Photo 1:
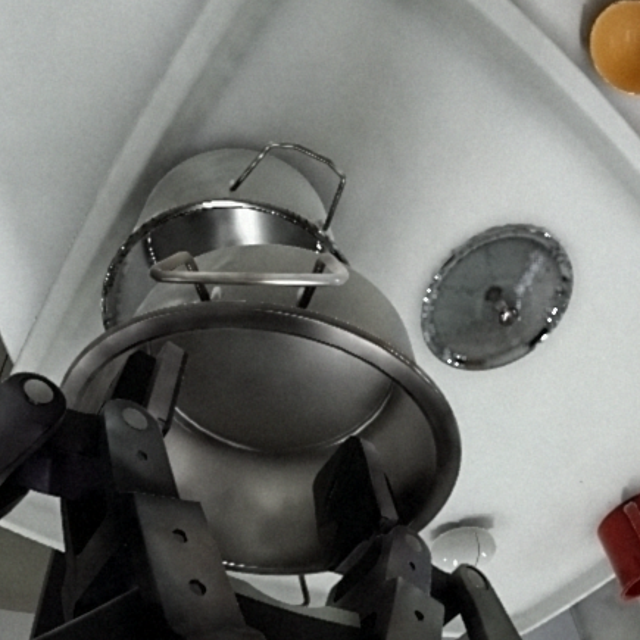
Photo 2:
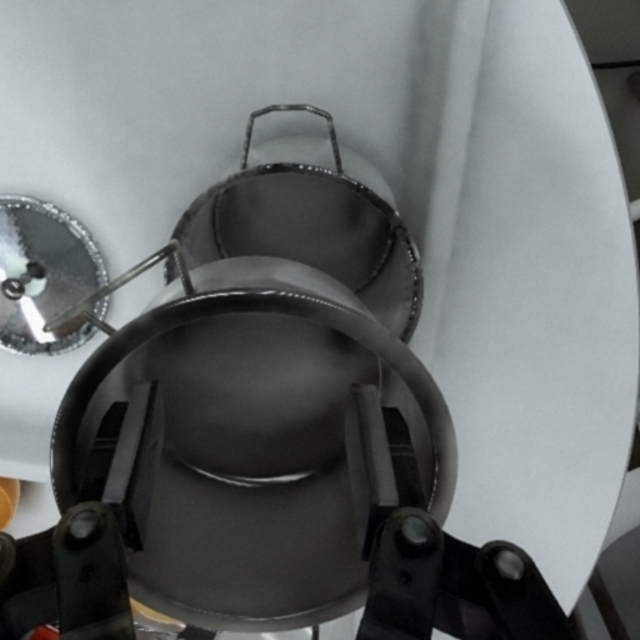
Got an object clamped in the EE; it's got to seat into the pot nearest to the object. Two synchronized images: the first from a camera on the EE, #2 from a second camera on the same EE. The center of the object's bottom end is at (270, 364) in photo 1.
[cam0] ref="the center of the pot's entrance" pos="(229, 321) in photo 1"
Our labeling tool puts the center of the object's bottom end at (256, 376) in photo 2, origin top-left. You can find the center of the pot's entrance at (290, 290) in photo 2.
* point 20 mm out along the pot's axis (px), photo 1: (227, 356)
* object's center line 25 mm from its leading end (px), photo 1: (260, 421)
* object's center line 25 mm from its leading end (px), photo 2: (255, 426)
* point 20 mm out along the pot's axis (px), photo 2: (285, 318)
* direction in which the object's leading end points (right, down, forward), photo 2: [0.00, -0.26, 0.96]
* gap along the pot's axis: 33.8 mm
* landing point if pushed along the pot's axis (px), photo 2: (270, 322)
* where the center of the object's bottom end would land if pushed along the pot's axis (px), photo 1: (266, 302)

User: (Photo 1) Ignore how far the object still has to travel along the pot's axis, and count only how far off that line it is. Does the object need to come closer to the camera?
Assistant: No.

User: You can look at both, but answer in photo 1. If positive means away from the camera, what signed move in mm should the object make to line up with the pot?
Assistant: +8.2 mm

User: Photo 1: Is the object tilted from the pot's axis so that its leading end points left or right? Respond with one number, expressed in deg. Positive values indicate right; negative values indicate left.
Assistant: 8

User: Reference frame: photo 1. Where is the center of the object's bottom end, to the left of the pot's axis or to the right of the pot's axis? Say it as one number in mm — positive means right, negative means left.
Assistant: 13.5

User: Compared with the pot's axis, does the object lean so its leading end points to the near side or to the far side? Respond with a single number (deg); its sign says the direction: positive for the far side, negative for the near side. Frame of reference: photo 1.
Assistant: 1
